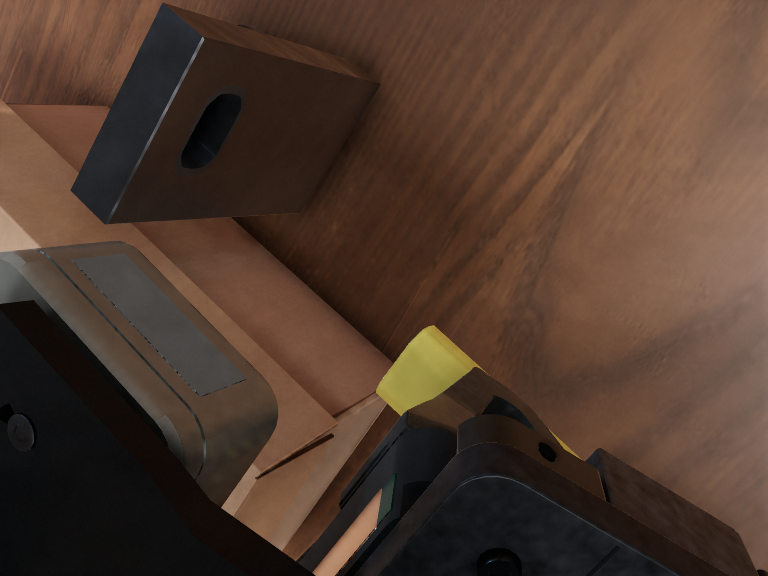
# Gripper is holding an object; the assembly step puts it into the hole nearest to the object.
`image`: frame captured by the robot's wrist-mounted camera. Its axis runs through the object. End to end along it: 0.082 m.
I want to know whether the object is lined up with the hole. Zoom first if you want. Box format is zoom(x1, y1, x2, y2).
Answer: zoom(10, 0, 470, 460)
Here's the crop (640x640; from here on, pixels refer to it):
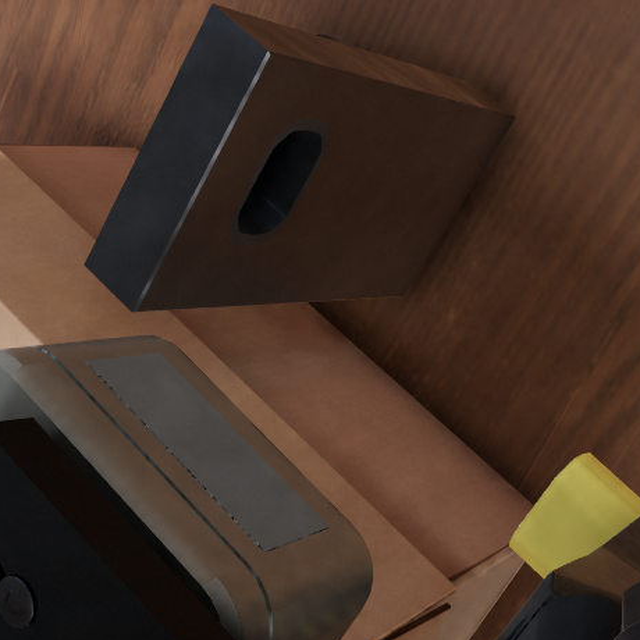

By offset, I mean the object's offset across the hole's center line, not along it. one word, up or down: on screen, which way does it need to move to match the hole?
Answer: up

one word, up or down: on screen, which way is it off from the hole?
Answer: down

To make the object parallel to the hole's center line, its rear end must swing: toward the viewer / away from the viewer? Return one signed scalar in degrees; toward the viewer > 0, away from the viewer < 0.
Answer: -0.7

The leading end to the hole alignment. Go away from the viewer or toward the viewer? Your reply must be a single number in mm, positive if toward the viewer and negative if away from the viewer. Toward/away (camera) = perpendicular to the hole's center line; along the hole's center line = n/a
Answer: 4.8

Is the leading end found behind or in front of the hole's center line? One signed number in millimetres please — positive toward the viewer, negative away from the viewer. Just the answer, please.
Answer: -4.8

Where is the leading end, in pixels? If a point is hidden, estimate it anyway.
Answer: [548, 498]

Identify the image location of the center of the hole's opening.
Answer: [280, 183]

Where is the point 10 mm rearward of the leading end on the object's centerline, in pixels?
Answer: [586, 533]

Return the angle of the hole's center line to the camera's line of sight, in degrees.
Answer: 57.9°

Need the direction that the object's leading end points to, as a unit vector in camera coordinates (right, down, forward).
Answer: [-0.72, -0.64, 0.28]

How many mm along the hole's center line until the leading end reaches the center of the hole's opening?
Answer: 87.6 mm

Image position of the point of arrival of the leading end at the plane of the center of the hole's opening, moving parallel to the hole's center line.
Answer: [254, 230]
